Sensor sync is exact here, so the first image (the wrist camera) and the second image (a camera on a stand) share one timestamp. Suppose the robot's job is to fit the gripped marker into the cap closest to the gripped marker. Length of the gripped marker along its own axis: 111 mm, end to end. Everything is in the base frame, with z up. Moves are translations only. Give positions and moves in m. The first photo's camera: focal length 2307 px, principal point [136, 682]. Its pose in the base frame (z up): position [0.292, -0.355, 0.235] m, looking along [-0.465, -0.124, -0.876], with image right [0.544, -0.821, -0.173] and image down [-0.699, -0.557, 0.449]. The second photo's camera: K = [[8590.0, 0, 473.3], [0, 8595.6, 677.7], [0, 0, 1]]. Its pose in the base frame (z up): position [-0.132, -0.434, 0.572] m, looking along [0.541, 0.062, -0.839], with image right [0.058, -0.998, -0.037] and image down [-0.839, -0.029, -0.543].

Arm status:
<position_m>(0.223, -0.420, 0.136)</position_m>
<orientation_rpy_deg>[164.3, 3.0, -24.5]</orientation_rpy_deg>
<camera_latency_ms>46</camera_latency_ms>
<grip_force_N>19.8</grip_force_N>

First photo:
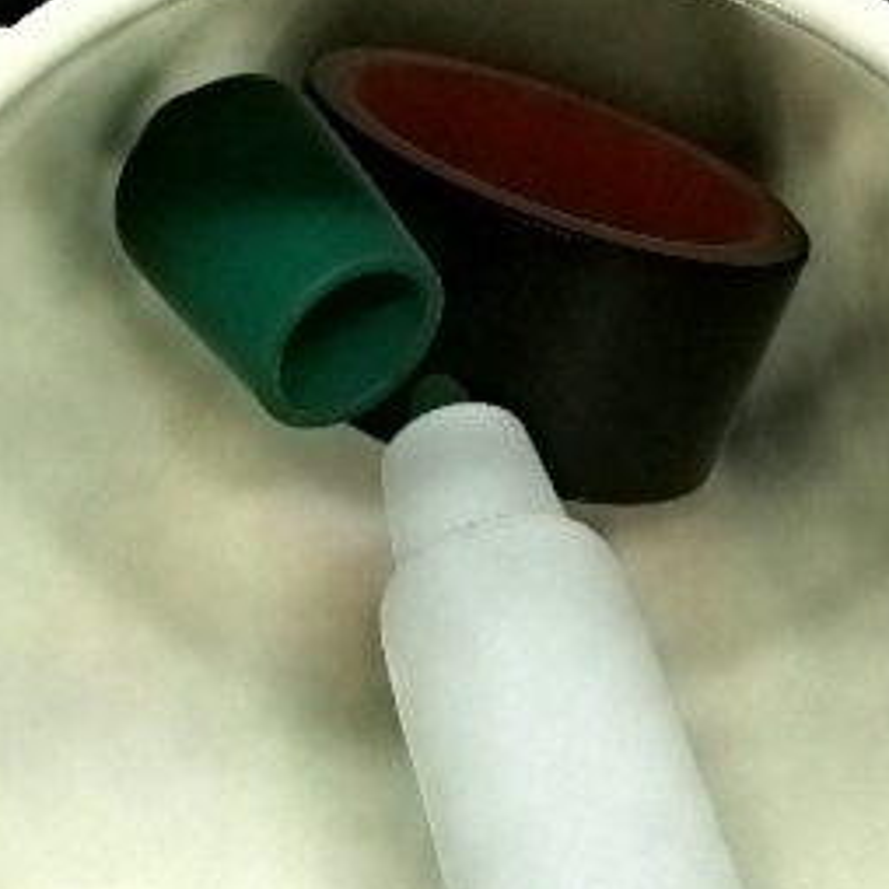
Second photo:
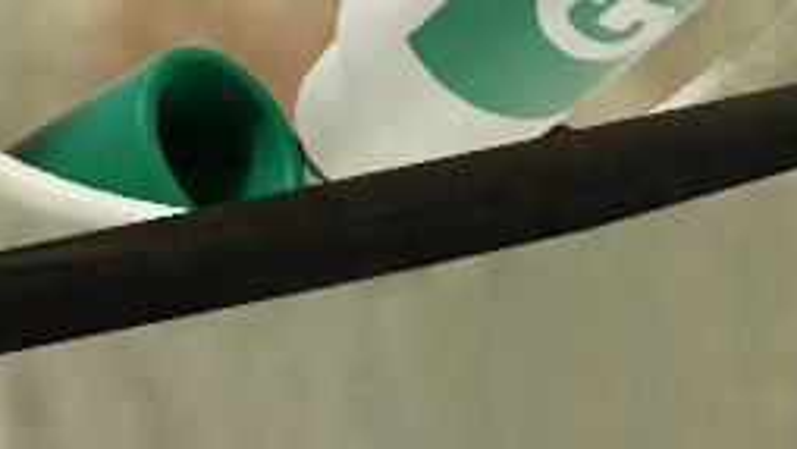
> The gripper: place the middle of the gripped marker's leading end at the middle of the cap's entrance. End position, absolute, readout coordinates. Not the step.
(0.223, -0.413, 0.138)
